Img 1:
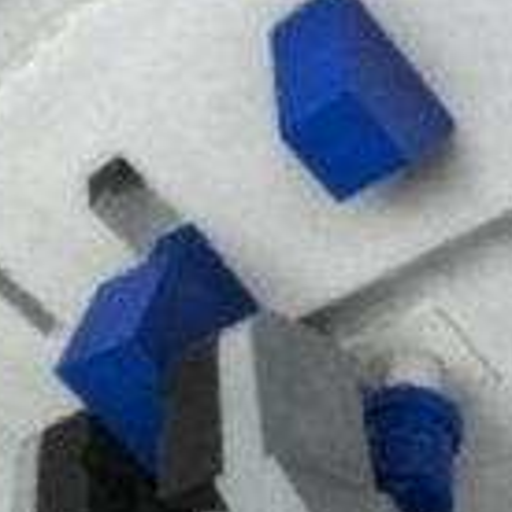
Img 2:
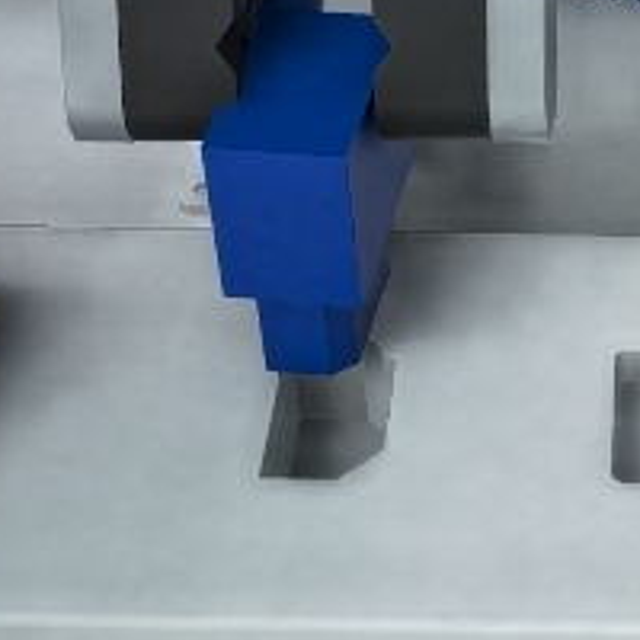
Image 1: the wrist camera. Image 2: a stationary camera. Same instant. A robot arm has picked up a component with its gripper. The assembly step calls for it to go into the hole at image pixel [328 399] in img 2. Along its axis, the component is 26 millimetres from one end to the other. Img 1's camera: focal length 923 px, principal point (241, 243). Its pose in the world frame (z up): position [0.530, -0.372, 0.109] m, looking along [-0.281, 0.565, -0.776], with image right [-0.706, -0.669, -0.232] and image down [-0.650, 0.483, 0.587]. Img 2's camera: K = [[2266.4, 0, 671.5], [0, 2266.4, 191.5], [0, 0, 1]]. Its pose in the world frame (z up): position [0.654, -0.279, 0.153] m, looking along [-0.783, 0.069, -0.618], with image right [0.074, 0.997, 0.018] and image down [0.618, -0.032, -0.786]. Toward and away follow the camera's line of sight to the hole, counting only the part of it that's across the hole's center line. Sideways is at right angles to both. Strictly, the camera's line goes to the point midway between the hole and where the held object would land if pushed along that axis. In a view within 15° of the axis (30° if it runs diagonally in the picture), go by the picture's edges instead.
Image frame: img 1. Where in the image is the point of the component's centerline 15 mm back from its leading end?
(175, 351)
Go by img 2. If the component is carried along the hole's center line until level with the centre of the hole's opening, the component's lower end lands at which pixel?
(332, 317)
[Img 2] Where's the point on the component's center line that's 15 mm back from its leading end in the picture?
(316, 184)
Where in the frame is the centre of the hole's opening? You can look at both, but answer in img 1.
(146, 222)
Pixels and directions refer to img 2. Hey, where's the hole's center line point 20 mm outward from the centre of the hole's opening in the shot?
(309, 223)
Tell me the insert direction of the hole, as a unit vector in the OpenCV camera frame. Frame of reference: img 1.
[0.23, -0.59, 0.78]
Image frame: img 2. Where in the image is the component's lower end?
(332, 314)
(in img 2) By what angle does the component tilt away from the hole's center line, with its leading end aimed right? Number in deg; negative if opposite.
1
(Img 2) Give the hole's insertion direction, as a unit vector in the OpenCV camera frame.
[-0.02, 0.79, 0.62]
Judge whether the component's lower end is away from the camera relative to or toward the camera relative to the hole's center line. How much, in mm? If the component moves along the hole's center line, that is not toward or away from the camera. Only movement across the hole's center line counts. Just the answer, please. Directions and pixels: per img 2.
away, 10.9 mm
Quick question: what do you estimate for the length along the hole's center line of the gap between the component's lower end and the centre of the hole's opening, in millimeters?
0.4 mm
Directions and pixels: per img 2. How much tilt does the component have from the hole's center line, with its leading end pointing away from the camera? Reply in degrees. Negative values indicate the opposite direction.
-1
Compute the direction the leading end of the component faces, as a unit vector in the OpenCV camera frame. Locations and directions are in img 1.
[0.21, -0.59, 0.78]
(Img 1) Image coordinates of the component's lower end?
(205, 276)
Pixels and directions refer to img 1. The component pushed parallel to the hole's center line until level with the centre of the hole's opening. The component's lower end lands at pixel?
(206, 274)
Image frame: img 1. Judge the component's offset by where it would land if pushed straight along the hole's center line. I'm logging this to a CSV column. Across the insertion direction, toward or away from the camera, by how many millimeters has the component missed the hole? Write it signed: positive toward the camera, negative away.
-3.8
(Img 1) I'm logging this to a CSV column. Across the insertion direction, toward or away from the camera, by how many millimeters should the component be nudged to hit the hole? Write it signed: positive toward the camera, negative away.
3.8
